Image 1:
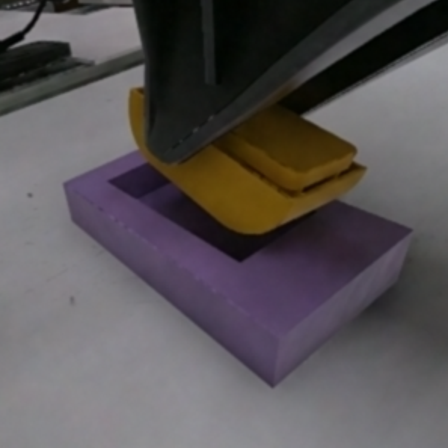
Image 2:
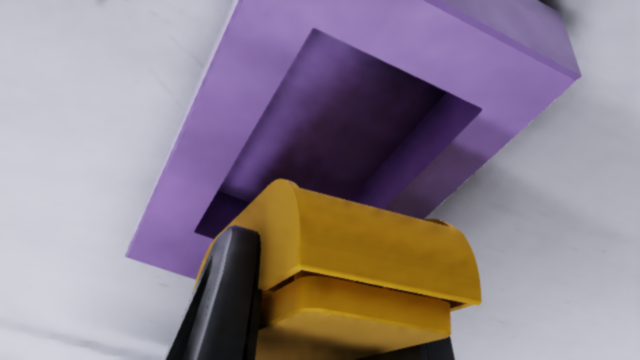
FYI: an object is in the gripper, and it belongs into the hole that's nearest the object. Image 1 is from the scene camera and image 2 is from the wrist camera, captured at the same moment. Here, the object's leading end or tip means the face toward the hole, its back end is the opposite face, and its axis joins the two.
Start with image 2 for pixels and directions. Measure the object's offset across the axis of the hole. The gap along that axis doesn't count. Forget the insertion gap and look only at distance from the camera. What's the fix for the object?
Move it toward the camera.
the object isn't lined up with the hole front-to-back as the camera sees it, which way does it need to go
forward, toward the camera
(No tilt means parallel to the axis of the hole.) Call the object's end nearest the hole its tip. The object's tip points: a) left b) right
a
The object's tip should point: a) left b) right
b
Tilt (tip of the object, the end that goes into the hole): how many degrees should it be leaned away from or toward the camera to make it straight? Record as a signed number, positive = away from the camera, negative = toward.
15.6°
